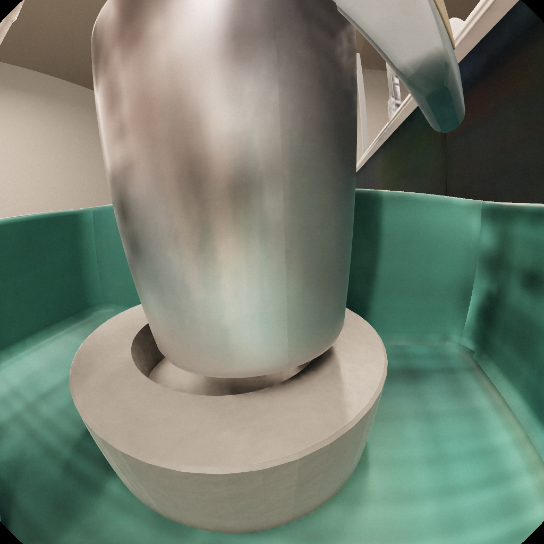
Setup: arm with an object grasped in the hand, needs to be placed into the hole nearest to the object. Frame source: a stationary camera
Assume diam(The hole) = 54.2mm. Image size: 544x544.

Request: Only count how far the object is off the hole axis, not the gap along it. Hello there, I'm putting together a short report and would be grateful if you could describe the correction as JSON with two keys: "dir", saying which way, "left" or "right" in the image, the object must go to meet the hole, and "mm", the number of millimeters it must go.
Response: {"dir": "left", "mm": 7}
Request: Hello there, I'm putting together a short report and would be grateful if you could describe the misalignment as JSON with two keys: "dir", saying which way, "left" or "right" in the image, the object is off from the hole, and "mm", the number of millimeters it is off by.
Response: {"dir": "right", "mm": 7}
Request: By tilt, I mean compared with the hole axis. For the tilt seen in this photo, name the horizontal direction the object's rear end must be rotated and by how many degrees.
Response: Right, 4.3°
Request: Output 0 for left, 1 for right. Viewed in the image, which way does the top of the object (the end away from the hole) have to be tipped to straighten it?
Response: 1
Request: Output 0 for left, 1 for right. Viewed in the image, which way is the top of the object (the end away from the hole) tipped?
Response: 0
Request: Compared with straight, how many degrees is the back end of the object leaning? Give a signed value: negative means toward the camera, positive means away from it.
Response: +6.1°
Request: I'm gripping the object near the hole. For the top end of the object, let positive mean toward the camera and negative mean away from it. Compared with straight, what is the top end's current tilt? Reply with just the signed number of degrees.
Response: -6.1
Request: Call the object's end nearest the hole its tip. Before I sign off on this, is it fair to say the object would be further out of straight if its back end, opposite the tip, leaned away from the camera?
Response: Yes
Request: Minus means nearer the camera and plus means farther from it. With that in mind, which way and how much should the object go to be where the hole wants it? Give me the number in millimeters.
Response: +10 mm
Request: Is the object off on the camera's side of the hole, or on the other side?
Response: the camera's side
